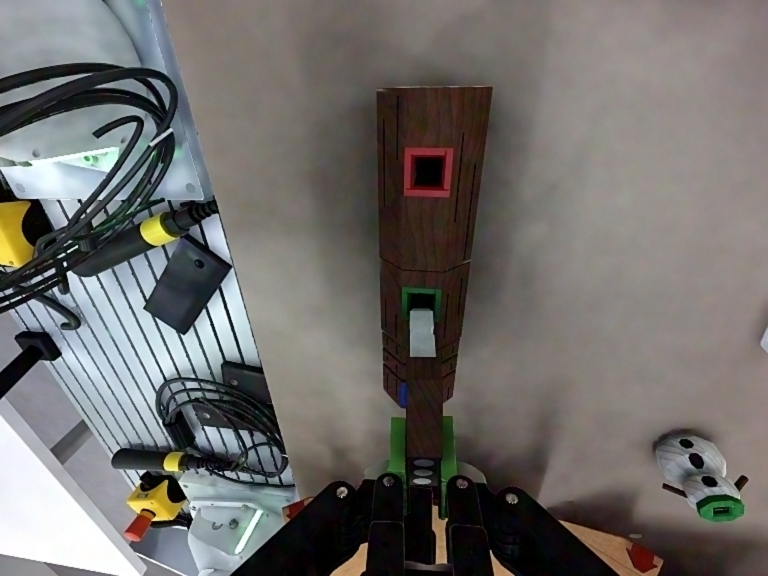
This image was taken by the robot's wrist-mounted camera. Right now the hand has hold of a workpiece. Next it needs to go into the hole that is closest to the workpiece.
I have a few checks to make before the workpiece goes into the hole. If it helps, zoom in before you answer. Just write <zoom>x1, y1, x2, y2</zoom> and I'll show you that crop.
<zoom>380, 260, 490, 370</zoom>
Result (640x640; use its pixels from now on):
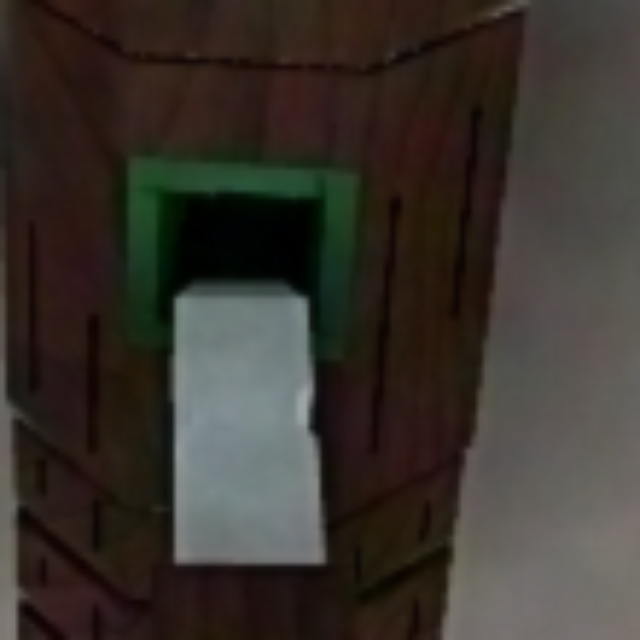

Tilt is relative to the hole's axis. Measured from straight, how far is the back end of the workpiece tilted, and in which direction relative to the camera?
14°, away from the camera

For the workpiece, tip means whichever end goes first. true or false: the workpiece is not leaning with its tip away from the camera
true

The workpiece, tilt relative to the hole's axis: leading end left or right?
left

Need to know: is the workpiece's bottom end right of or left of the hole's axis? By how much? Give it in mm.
0.4 mm right

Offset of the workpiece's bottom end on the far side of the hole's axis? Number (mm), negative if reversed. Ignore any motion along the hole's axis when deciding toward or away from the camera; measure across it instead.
4.5

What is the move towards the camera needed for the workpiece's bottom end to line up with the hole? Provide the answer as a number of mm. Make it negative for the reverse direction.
4.5

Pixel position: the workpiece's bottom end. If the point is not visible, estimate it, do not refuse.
(237, 311)

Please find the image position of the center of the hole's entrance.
(238, 261)

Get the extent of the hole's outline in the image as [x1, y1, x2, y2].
[161, 192, 319, 329]

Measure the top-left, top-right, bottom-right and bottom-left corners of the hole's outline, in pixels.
(164, 192), (319, 202), (310, 329), (161, 318)

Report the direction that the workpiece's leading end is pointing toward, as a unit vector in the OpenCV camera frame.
[0.05, -0.71, 0.71]

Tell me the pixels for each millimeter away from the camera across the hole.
8.9

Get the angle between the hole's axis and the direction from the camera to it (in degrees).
33
